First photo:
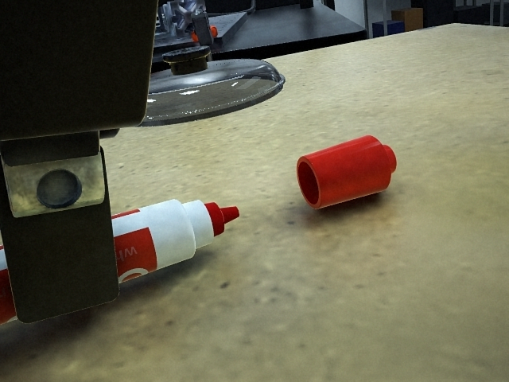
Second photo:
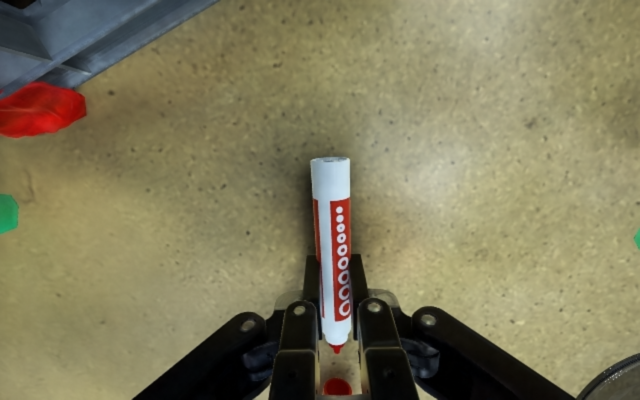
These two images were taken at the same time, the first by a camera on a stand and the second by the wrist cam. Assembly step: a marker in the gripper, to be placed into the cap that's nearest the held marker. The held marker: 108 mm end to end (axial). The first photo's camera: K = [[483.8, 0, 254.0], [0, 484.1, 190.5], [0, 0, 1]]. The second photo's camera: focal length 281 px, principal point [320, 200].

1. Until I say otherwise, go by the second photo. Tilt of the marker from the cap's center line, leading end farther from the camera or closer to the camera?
farther
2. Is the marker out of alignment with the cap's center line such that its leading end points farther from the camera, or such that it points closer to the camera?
farther
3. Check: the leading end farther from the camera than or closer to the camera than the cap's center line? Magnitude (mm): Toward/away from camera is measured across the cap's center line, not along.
farther, 0.2 mm
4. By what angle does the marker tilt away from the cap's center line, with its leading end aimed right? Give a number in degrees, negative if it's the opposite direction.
8
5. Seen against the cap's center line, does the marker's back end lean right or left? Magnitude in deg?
left, 8°
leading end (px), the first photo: [236, 211]
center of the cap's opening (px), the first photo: [308, 183]
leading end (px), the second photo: [337, 351]
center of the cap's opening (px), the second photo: [337, 389]
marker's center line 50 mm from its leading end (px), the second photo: [334, 271]
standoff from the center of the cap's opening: 24.1 mm
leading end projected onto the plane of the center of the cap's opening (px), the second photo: [332, 387]
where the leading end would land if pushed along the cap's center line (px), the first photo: [313, 188]
